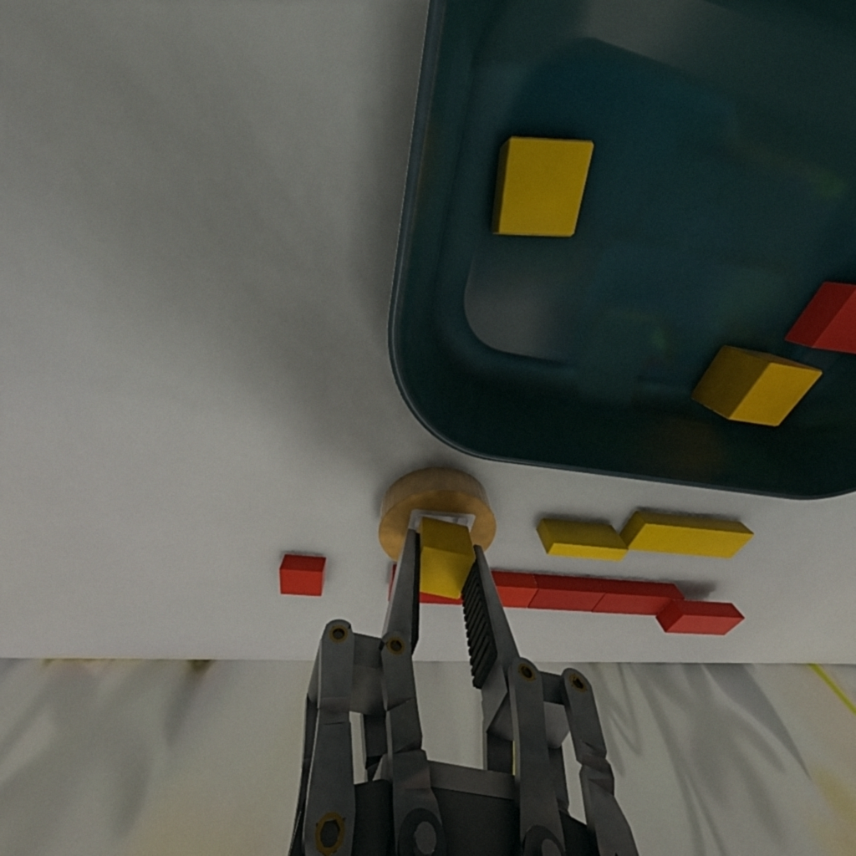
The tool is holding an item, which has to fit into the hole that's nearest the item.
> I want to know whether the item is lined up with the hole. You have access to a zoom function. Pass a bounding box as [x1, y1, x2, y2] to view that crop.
[370, 480, 500, 610]
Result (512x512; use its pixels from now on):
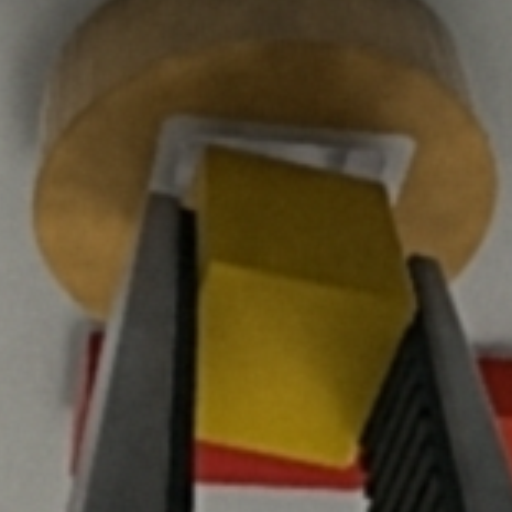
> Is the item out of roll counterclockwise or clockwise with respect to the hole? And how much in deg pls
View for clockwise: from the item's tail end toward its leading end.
clockwise, 6 degrees
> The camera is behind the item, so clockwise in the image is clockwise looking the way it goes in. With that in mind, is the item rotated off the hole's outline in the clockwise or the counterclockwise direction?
It's rotated off in the clockwise direction.
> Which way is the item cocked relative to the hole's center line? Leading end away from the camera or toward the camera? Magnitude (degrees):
away, 12 degrees
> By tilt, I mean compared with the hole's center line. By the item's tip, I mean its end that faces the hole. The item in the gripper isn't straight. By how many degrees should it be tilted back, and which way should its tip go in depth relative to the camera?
12°, tip toward the camera
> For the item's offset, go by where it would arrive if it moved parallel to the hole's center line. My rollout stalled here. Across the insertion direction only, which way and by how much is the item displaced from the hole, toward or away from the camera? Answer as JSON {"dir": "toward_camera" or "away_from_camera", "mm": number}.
{"dir": "toward_camera", "mm": 2.2}
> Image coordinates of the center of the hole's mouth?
x=267, y=216
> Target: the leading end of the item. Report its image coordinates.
x=268, y=238
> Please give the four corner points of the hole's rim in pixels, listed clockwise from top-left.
x=184, y=133, x=389, y=152, x=341, y=291, x=151, y=277
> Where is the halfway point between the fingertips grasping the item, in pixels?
x=276, y=293
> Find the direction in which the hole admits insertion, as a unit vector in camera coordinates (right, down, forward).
[-0.06, -0.51, 0.86]
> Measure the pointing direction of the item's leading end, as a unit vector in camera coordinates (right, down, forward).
[-0.03, -0.33, 0.94]
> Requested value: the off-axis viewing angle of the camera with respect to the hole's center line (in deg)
50 degrees
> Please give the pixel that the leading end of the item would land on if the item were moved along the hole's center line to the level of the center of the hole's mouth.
x=265, y=207
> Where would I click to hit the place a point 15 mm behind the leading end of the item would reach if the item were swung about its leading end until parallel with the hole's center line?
x=277, y=324
